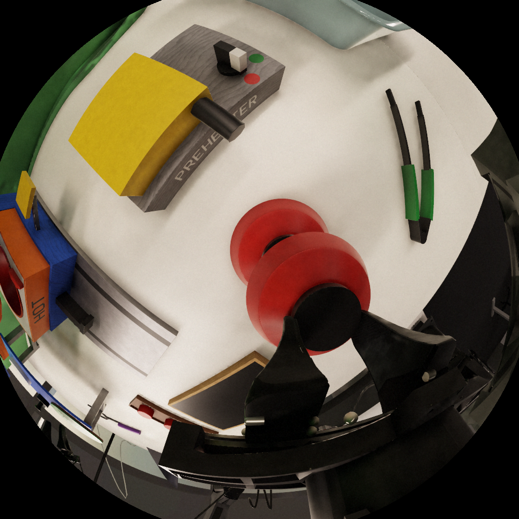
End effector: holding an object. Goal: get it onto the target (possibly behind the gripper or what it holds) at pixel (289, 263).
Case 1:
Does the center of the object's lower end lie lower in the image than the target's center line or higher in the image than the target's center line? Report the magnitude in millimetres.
Lower, 24 mm
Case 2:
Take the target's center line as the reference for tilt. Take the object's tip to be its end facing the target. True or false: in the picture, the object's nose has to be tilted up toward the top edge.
True
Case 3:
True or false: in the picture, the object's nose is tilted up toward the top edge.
False
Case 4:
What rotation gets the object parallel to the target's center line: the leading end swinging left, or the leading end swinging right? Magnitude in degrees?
Left, 2°
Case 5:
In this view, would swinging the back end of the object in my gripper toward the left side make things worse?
Yes
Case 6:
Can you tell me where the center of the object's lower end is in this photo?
[312, 298]
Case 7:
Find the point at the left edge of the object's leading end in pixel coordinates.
[245, 300]
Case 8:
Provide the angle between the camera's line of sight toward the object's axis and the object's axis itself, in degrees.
27°
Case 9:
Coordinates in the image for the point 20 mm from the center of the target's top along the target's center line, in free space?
[295, 272]
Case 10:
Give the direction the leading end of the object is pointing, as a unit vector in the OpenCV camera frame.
[-0.01, -0.17, 0.99]
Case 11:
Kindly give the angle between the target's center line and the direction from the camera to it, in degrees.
22°
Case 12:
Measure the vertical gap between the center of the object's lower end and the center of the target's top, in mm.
16 mm
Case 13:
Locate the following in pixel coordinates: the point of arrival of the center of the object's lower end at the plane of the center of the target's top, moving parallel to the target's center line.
[307, 289]
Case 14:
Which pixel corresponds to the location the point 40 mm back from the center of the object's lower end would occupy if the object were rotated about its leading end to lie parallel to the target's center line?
[329, 328]
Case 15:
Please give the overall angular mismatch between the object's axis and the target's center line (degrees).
8°
